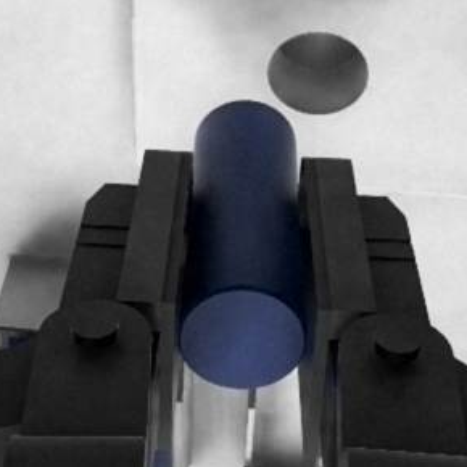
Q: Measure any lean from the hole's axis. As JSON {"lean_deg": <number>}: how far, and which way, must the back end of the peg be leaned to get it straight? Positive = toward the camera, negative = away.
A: {"lean_deg": -9.3}
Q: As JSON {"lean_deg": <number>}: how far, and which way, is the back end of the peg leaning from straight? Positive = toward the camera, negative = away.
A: {"lean_deg": 9.3}
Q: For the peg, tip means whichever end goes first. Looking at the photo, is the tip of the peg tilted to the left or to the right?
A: To the left.
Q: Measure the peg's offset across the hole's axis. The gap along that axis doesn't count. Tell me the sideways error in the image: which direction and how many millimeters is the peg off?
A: Left, 11 mm
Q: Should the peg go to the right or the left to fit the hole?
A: It should go to the right.
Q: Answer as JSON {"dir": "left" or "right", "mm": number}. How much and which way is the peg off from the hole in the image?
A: {"dir": "left", "mm": 11}
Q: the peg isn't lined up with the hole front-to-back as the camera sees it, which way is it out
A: back, away from the camera
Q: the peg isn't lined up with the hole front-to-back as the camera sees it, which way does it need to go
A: forward, toward the camera
